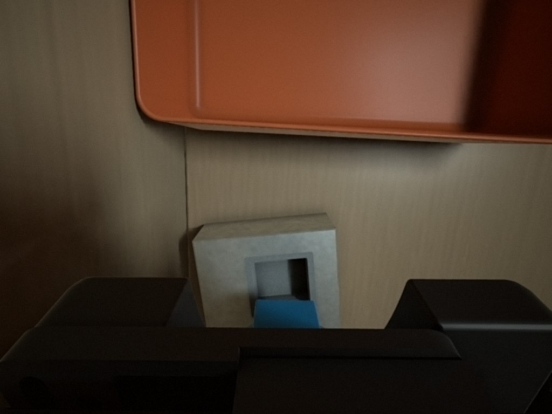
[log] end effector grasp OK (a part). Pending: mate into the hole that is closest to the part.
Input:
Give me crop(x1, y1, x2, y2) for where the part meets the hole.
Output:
crop(230, 230, 400, 400)
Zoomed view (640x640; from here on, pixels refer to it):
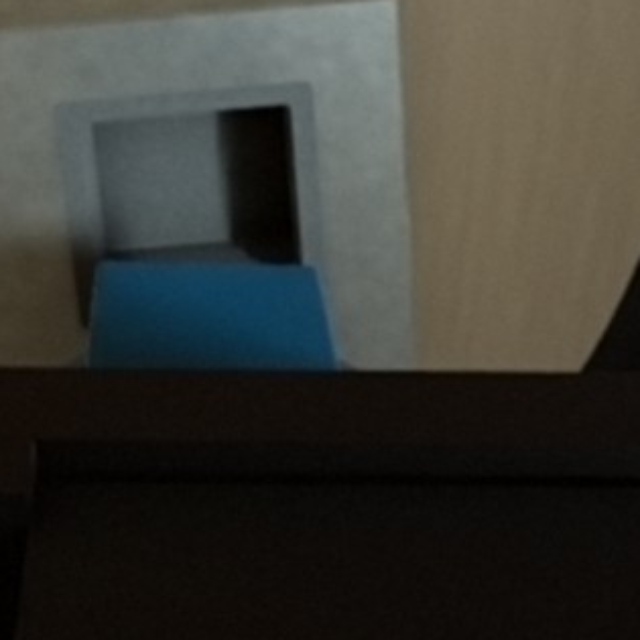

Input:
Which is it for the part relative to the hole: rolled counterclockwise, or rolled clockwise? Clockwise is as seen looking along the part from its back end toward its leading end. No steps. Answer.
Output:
clockwise

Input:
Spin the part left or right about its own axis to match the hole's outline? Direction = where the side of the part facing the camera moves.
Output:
left

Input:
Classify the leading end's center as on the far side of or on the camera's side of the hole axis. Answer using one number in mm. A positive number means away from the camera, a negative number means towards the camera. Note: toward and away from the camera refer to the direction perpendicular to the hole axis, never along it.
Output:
9.2

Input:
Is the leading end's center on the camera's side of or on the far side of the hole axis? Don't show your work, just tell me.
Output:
far side

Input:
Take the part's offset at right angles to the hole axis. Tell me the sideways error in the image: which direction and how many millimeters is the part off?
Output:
Right, 0.7 mm

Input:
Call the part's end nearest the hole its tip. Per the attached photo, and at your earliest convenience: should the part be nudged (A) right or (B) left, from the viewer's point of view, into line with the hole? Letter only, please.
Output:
B
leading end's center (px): [204, 356]
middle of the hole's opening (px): [193, 208]
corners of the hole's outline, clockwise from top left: [77, 121], [290, 103], [304, 292], [100, 309]
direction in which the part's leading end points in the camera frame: [0.00, -0.25, 0.97]
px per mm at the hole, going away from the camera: 5.8
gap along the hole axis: 24.4 mm
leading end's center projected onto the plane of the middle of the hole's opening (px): [200, 261]
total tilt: 1 degree
